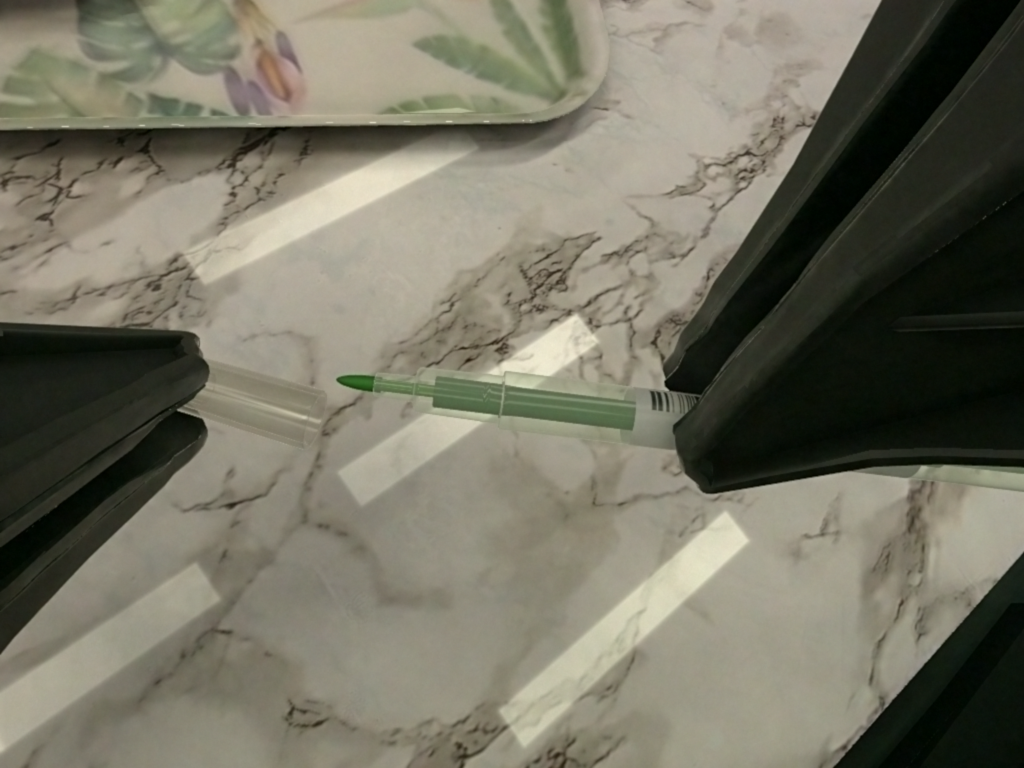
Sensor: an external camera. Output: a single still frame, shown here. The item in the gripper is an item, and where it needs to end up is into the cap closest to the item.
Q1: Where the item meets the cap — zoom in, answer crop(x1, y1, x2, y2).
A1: crop(240, 280, 450, 490)
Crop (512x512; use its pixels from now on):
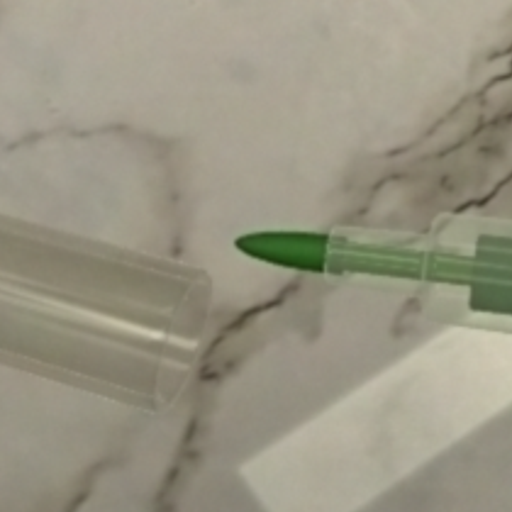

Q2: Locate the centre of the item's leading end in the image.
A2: (233, 242)

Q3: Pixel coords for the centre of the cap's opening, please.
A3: (183, 342)

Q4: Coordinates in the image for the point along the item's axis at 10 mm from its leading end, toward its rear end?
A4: (385, 261)

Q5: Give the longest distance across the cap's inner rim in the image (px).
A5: 125 px

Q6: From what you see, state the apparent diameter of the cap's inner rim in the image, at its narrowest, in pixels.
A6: 30 px

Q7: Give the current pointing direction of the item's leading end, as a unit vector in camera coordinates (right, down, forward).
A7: [-0.99, -0.12, -0.08]

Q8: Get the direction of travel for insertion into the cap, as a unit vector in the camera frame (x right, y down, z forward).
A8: [-0.96, -0.28, -0.02]

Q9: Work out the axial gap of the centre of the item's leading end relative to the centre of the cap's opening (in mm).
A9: 2 mm

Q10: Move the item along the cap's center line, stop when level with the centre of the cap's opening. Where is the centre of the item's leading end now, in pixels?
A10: (199, 232)

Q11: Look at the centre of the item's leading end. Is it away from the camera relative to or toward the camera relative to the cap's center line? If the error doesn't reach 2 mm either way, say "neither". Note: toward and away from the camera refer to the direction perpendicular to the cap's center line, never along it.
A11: Toward

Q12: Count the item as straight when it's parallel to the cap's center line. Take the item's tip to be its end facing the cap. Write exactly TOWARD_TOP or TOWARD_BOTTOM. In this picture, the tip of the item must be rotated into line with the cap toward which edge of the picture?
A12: TOWARD_TOP

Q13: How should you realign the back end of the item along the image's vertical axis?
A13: Tilt it down

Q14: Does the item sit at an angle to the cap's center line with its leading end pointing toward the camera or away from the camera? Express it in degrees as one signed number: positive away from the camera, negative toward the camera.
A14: -3
